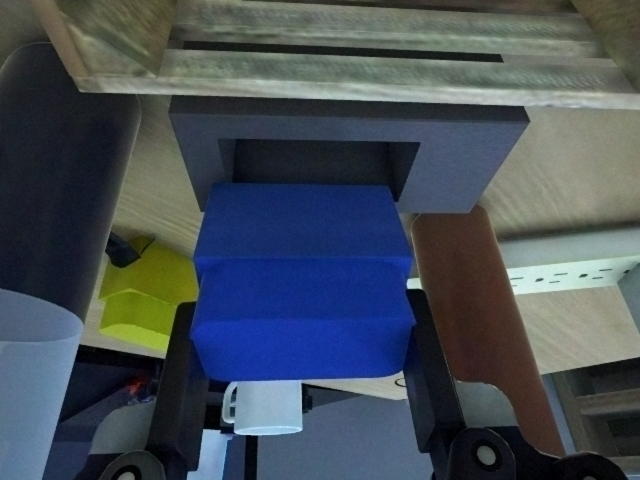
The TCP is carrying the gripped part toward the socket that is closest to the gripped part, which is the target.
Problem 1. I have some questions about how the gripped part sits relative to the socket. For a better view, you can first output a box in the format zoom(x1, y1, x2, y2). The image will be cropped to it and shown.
zoom(130, 80, 470, 420)
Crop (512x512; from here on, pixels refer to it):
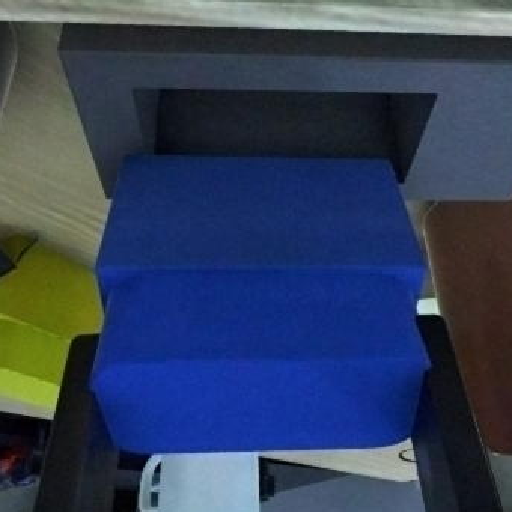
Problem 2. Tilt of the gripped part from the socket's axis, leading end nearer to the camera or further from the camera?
further
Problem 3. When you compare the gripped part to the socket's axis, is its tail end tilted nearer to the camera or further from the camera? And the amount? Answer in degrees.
nearer, 18.1°
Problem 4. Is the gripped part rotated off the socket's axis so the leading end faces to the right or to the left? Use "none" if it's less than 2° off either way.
none
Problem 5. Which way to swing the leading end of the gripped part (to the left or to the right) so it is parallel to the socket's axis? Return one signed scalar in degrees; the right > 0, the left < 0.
1.4
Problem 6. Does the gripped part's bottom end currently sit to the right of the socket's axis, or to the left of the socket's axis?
left
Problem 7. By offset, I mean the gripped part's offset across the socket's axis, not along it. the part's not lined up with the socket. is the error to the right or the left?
to the left
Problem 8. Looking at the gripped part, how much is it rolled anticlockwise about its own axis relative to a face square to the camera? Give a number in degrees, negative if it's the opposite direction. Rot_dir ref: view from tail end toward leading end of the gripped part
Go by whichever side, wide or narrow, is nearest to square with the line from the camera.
-3.8
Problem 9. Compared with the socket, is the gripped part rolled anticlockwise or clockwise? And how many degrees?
clockwise, 0.7°
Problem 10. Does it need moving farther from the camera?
No.
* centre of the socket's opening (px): [283, 141]
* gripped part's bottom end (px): [257, 209]
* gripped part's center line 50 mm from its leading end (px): [264, 372]
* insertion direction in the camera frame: [-0.04, -0.85, 0.52]
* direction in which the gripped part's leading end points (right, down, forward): [-0.06, -0.65, 0.76]
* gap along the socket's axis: 6 mm
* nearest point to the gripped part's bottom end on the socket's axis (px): [284, 160]
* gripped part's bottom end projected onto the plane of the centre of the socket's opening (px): [257, 191]
